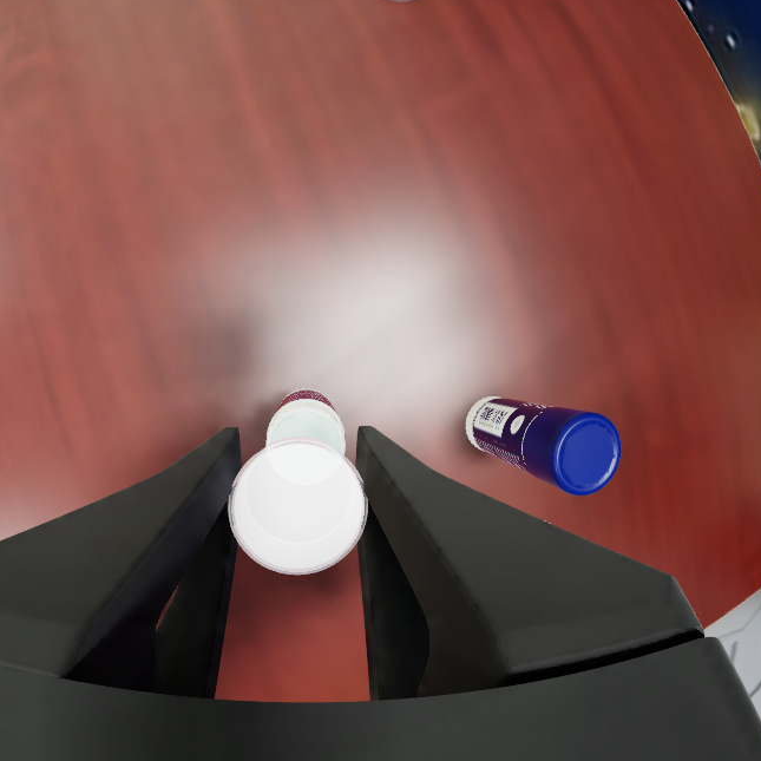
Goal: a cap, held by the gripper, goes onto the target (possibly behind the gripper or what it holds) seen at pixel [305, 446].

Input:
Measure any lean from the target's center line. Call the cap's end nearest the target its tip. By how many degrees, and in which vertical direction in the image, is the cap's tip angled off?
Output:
6° down
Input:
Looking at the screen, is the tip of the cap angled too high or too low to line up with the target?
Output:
Too low
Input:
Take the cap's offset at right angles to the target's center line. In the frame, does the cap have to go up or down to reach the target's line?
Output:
It has to go up in the frame.
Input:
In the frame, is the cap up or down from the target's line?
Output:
It's down from the line in the frame.
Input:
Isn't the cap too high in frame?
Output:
No
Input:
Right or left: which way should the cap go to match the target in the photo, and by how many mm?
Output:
Right, 1 mm
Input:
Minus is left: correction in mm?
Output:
1 mm
